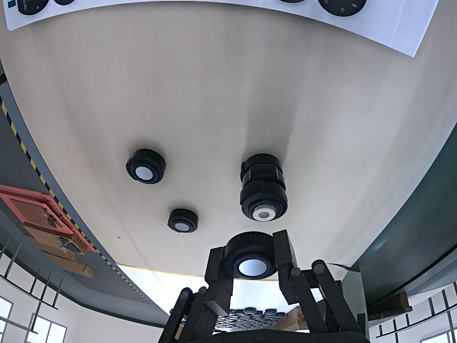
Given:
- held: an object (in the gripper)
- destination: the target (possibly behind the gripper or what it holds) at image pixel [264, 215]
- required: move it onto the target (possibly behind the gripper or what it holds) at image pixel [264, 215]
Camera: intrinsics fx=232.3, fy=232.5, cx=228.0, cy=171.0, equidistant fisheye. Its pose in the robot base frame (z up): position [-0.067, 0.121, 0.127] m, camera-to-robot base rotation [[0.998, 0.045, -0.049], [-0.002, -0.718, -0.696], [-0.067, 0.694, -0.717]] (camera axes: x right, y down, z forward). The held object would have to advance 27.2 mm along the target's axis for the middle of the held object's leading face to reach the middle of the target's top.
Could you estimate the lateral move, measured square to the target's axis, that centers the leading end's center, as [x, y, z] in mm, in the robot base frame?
[8.1, -5.0, 0.0]
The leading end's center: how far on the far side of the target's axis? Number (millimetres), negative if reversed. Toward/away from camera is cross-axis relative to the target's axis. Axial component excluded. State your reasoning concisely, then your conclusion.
Leading end at (251, 250), target at (264, 215)
Gap along the axis ≈ 27.2 mm
Pushed straight on, it lands at (251, 210)
Its miss has a component of 5.5 px closer to the camera
Scale that way ≈ 0.95 px/mm
Offset = 5.5 / 0.95 = 5.8 mm
Final answer: -5.8
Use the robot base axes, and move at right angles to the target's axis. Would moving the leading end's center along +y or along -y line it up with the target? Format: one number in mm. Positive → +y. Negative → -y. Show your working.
Move right ≈ 7.5 mm, along [0.99, 0.11, 0.00]
Move farther from the camera ≈ 5.8 mm, along [0.11, -0.99, 0.00]
y: 7.5 × 0.11 + 5.8 × -0.99 = -4.9 mm
Final answer: -4.9
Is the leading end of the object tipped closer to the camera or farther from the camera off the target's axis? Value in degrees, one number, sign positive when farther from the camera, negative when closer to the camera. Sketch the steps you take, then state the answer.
If it were straight, the object would be seen about 63° from end-on
It's seen about 49° from end-on
Its tail end leans 63 - 49 = 14° closer to the camera, so its leading end points farther from the camera
Final answer: +14
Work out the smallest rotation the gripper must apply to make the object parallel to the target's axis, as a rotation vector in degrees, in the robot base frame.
[15, 1, 0]
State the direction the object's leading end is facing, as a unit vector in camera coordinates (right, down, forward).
[0.08, -0.49, 0.87]
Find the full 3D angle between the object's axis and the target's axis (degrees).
15
